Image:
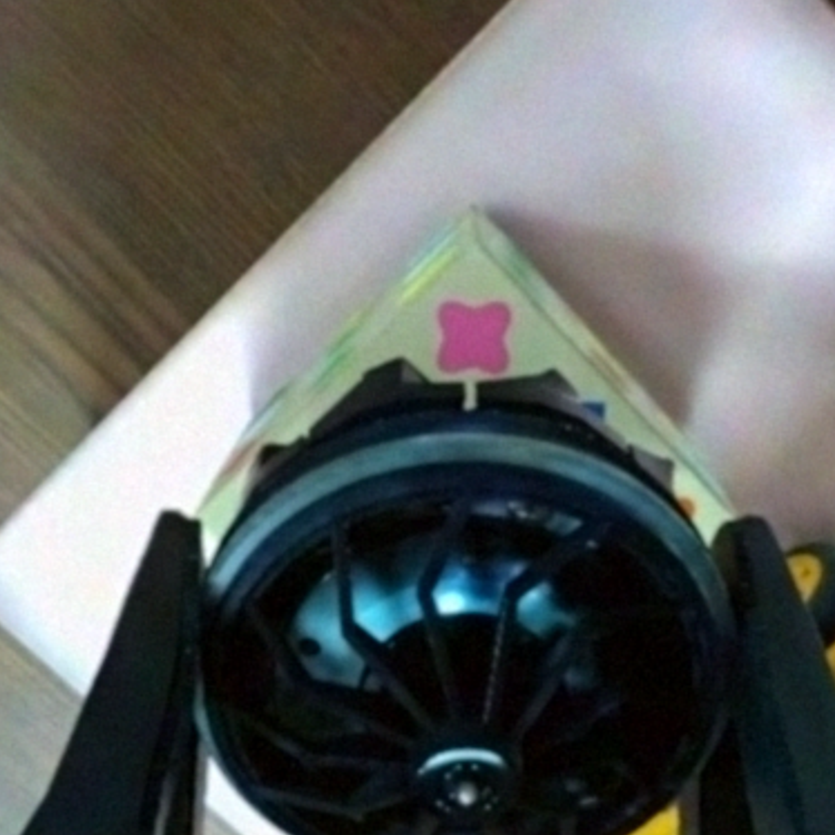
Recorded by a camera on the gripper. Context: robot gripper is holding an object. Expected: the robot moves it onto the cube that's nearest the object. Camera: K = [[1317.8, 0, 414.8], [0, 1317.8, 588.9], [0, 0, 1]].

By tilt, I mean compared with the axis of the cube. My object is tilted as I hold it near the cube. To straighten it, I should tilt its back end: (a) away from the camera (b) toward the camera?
b
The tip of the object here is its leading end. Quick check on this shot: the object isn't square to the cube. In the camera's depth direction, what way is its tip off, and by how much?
Toward the camera, 13°
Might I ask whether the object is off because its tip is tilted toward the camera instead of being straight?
Yes
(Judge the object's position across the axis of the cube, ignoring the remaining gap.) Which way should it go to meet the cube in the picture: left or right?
Right
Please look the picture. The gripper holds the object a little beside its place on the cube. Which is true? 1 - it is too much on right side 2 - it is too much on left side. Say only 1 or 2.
2
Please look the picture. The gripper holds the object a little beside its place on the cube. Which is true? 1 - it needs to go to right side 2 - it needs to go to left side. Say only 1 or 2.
1
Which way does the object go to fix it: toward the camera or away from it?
Away from the camera, 9.6 mm.
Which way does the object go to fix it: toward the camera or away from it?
Away from the camera, 9.6 mm.
